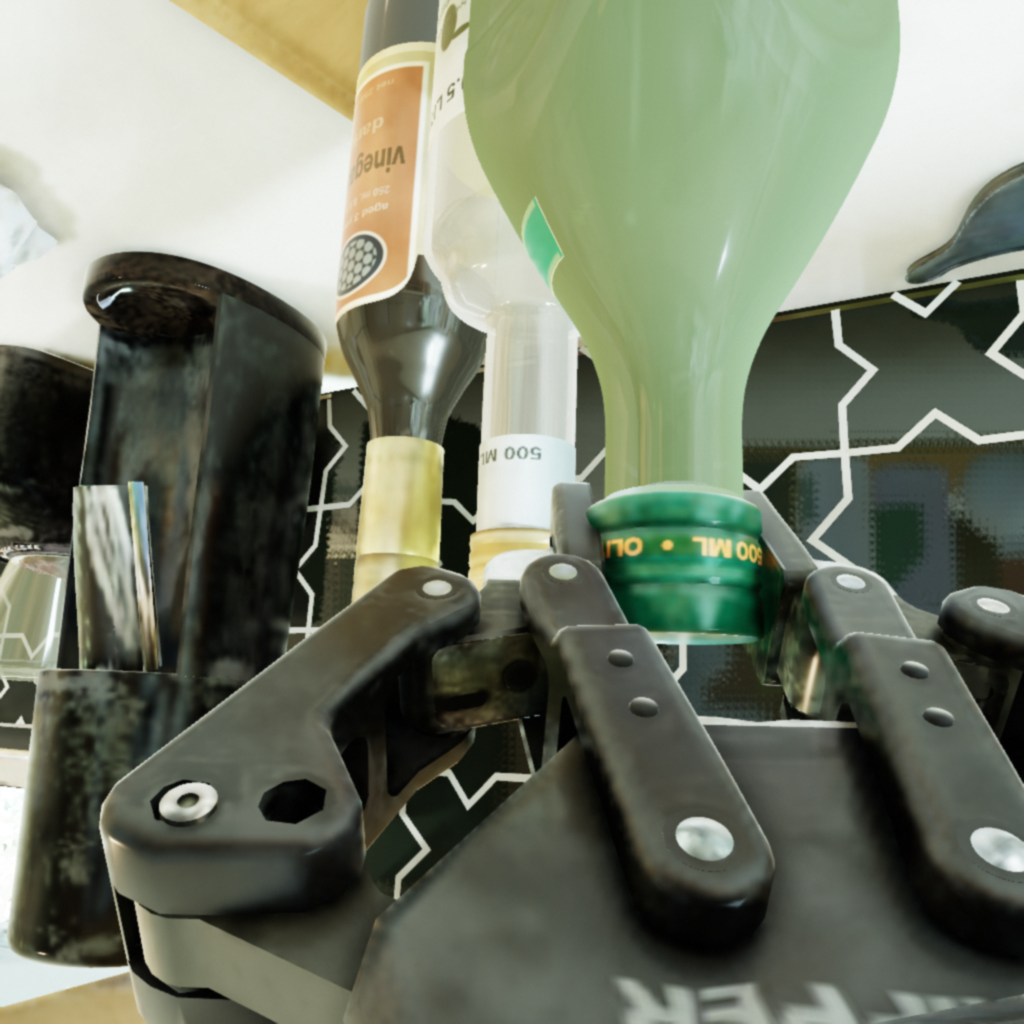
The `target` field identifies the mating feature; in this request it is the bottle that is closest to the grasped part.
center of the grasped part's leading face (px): [671, 509]
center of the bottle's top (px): [673, 502]
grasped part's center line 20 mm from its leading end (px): [672, 620]
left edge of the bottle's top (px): [603, 502]
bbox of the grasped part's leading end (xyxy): [585, 488, 761, 526]
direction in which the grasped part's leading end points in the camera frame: [0.04, -0.98, 0.21]
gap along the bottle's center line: 2 mm
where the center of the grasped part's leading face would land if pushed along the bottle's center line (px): [671, 497]
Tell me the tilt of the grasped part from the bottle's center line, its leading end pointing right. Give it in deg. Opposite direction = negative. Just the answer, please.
0
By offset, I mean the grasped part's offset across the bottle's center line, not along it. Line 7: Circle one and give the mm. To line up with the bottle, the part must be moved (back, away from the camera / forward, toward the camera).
Back, away from the camera, 4 mm
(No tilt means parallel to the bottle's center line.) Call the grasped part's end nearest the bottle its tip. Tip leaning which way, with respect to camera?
Toward the camera.
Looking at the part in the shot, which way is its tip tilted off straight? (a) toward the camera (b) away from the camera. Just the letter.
a
